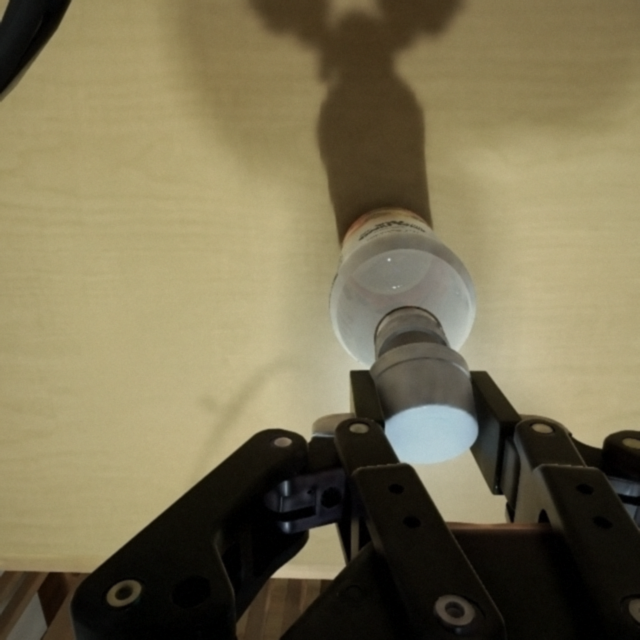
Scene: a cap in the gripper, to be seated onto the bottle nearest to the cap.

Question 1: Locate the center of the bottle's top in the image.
(413, 359)
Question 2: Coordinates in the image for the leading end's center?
(417, 377)
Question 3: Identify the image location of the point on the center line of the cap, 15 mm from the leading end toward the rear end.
(423, 414)
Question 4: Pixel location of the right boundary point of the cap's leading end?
(468, 368)
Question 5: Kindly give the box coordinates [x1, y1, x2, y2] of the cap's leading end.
[367, 341, 468, 409]
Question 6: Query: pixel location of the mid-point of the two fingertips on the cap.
(415, 397)
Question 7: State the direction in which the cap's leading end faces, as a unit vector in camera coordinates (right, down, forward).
[0.01, -0.66, 0.75]
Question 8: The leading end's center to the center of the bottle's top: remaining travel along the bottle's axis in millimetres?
12.9 mm
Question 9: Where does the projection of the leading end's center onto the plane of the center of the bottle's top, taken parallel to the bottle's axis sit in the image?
(413, 362)
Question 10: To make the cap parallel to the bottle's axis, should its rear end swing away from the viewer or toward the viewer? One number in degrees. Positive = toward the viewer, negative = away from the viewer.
+24
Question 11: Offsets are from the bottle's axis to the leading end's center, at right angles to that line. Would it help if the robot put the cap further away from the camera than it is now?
No
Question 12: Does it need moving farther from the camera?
No.
